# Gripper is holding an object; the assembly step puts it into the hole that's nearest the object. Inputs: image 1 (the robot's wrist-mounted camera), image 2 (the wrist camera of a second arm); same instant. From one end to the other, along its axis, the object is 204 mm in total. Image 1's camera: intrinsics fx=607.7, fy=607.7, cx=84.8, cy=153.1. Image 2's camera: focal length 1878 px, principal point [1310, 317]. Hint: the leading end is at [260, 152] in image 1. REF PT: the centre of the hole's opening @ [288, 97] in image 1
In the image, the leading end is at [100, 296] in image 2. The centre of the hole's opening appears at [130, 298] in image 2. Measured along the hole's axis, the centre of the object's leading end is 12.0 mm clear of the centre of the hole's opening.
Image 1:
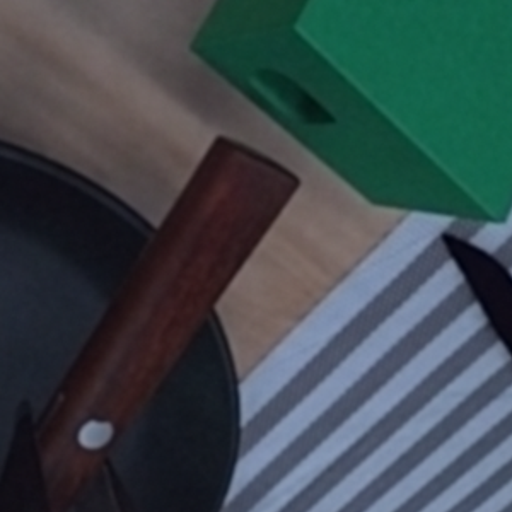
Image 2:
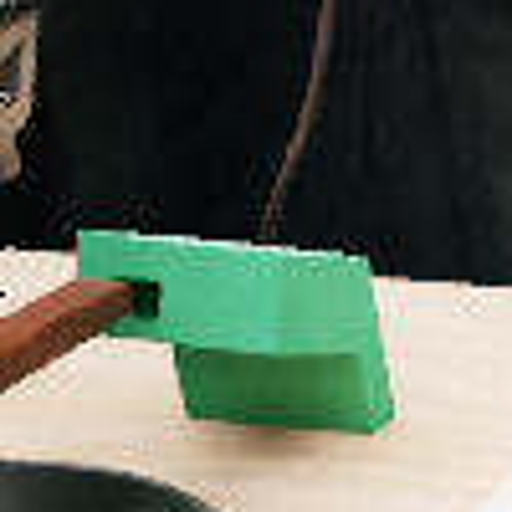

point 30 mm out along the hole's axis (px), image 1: [212, 238]
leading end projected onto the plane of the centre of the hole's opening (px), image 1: [289, 97]
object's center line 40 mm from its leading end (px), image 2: [10, 348]
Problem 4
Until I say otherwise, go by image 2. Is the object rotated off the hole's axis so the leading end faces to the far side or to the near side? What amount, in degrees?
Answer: far side, 6°
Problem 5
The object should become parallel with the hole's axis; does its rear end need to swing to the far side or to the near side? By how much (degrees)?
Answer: far side, 6°
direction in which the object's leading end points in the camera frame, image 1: [0.51, -0.84, -0.18]
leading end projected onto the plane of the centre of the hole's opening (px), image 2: [130, 296]
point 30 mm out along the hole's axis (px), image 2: [52, 297]
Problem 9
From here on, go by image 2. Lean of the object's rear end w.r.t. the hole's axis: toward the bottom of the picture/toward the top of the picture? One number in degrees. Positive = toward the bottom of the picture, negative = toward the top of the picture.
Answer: 20
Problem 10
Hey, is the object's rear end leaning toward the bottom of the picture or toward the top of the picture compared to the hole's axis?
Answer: down
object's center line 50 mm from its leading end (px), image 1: [117, 367]
